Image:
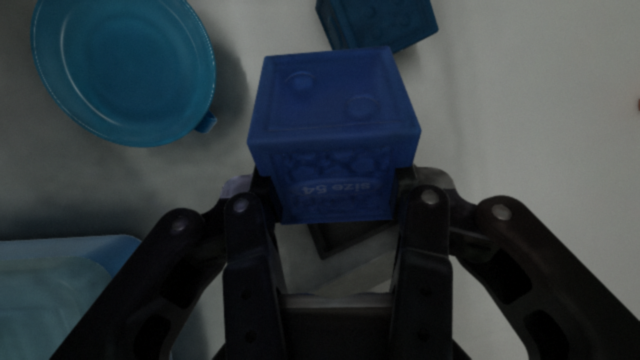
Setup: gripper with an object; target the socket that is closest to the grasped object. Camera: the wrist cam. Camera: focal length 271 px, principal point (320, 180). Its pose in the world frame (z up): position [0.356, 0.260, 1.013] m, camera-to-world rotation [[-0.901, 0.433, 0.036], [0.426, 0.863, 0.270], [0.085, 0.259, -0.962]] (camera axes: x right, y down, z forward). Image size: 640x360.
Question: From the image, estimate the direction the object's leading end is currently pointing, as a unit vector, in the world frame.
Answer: [0.23, 0.78, -0.58]
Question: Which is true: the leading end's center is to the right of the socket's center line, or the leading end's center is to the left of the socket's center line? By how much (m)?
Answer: 0.0051 m left
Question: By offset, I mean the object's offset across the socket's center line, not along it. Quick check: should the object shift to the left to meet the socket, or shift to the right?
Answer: It should shift to the right.
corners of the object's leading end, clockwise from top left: (286, 144), (378, 137), (397, 220), (279, 227)
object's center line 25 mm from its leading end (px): (332, 142)
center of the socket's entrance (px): (351, 191)
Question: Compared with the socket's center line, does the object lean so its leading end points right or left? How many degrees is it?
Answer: 13° left
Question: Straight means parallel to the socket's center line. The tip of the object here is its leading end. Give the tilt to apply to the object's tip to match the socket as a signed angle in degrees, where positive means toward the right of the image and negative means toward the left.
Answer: +13°
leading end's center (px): (334, 177)
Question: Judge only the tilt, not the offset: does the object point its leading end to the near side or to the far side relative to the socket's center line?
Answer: far side
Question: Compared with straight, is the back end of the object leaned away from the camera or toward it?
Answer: Toward the camera
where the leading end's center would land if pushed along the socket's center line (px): (343, 196)
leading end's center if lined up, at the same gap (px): (343, 172)
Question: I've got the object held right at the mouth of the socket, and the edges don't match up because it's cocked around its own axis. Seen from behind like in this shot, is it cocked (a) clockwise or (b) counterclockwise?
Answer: a
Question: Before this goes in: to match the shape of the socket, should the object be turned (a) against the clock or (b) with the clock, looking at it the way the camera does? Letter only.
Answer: a
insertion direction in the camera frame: [0.32, 0.59, 0.74]
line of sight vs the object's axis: 39°
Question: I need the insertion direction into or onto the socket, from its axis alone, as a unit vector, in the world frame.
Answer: [0.00, 0.85, -0.53]
